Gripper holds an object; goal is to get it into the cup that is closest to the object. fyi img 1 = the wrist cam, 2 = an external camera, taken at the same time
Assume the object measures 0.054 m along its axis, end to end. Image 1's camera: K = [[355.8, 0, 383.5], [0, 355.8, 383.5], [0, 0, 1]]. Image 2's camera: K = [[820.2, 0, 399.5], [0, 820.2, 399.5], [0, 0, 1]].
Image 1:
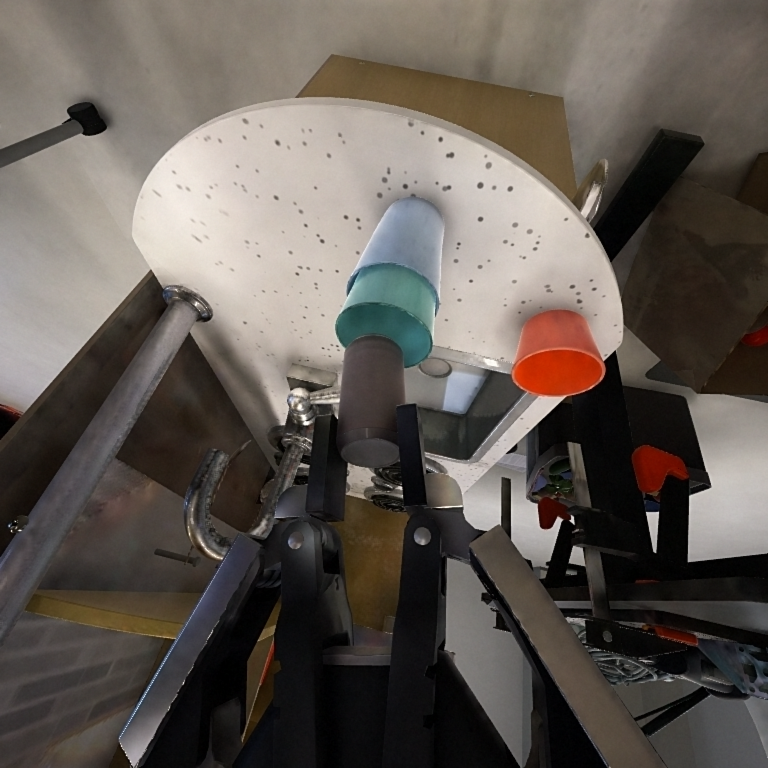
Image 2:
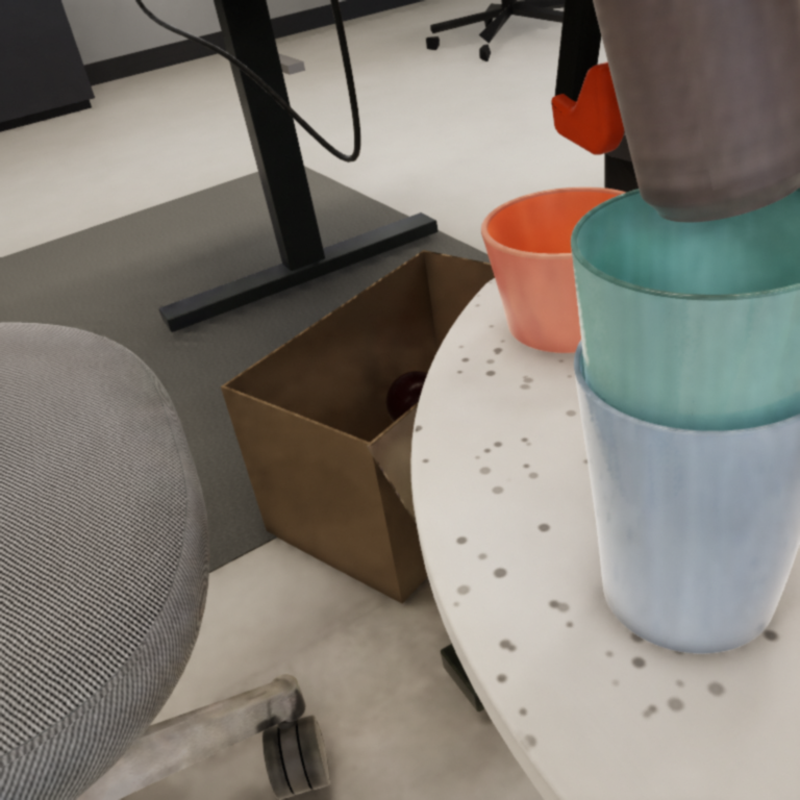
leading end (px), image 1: [373, 351]
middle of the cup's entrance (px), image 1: [383, 339]
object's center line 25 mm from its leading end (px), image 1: [372, 393]
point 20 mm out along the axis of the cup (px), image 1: [373, 372]
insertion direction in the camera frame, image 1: [0.21, -0.83, 0.52]
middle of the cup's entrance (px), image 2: [710, 232]
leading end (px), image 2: [730, 191]
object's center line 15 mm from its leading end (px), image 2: [712, 102]
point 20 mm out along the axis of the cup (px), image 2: [718, 116]
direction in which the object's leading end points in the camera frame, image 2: [0.36, 0.82, 0.44]
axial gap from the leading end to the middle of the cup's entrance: 8 mm
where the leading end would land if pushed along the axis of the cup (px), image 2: [726, 234]
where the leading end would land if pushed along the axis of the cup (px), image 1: [377, 339]
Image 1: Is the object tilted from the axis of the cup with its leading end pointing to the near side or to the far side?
far side
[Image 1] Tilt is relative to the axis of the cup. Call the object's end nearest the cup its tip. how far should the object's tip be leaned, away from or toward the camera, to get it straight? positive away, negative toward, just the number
-9°
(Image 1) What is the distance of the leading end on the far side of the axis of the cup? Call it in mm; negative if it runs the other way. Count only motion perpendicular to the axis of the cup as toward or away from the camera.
+1
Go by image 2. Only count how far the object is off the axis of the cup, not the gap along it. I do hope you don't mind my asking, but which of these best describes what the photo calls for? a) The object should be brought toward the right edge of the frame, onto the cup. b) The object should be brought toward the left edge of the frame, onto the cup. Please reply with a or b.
b
